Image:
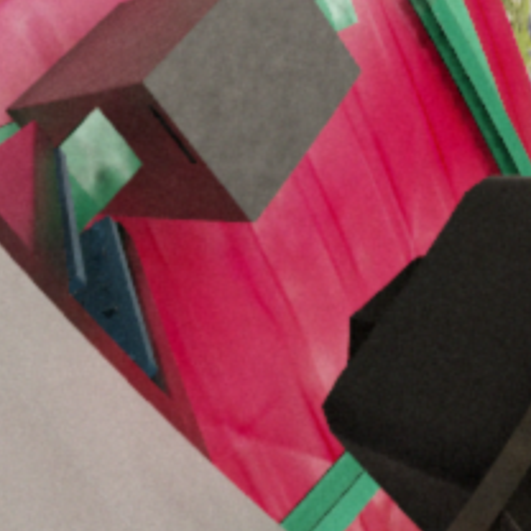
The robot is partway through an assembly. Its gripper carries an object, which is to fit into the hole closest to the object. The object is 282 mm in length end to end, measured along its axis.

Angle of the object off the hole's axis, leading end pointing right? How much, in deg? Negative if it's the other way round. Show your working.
Leading end at (119, 136)
10 mm back along its center line: (89, 169)
If it were straight, that would be at (87, 169)
The difference has a component of 1.1 px right
At about 5.04 px/mm, that's 1.1 / 5.04 = 0.2 mm
Its rear end leans asin(0.2 / 10) = 1° that way, so its leading end points left
Final answer: -1
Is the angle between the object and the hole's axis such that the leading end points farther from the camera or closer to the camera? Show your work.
If it were straight, the object would be seen about 66° from end-on
It's seen about 62° from end-on
Its rear end leans 66 - 62 = 4° closer to the camera, so its leading end points farther from the camera
Final answer: Farther
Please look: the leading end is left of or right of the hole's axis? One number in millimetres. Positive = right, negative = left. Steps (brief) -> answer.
Leading end at (119, 136), hole at (172, 134)
Gap along the axis ≈ 7.4 mm
Pushed straight in, it lands at (141, 112)
Its miss has a component of 37.9 px left
Scale that way ≈ 4.81 px/mm
Offset = 37.9 / 4.81 = 7.9 mm
Final answer: -7.9
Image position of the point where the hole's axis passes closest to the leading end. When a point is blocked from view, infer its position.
(150, 159)
